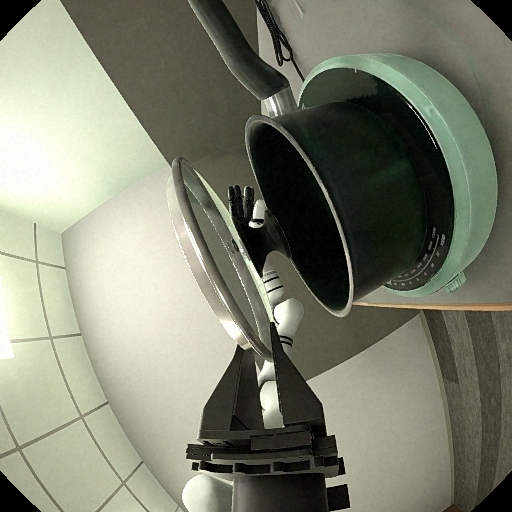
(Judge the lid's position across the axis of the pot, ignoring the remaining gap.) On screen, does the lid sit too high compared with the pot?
No
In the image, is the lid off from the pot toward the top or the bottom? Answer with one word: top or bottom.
bottom
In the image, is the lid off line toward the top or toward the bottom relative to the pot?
Toward the bottom
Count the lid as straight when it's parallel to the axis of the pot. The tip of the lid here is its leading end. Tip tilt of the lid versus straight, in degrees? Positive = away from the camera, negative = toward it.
-3°
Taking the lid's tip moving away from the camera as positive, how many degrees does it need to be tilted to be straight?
3°
